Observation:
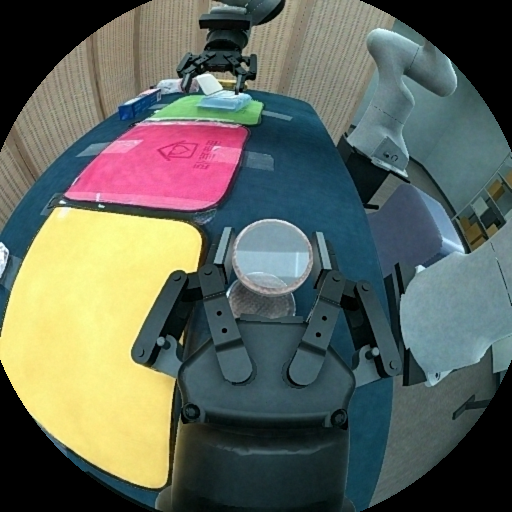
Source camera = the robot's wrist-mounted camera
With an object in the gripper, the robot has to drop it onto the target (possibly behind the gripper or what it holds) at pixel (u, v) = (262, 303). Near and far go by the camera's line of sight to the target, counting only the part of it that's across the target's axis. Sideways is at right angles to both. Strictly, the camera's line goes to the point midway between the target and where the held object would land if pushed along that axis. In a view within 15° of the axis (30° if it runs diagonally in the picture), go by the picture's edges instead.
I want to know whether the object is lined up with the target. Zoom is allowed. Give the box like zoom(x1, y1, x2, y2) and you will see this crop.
zoom(160, 200, 380, 420)
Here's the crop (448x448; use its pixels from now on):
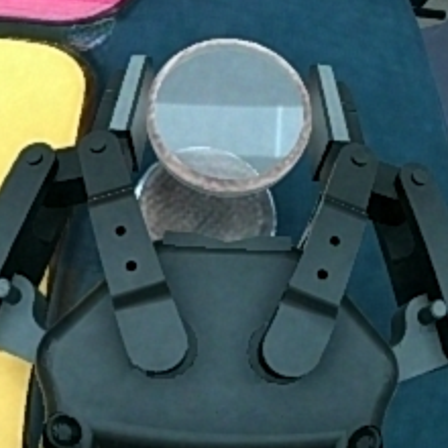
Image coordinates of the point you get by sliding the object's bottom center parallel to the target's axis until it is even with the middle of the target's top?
[217, 139]
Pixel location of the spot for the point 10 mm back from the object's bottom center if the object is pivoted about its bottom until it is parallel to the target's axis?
[234, 104]
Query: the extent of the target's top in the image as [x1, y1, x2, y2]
[137, 148, 274, 281]
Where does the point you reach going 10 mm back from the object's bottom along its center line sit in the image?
[229, 106]
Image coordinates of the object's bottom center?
[228, 118]
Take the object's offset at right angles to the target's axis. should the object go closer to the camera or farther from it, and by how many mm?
closer to the camera, 29.2 mm
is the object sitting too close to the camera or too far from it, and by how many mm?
too far from the camera, 29.2 mm
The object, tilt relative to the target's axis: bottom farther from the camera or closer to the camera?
Farther
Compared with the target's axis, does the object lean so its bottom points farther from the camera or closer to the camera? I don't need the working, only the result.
Farther
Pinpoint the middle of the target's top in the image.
[207, 211]
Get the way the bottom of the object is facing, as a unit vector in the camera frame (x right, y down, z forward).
[0.02, 0.41, 0.91]
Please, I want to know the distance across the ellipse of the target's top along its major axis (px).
139
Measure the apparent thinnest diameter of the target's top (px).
130
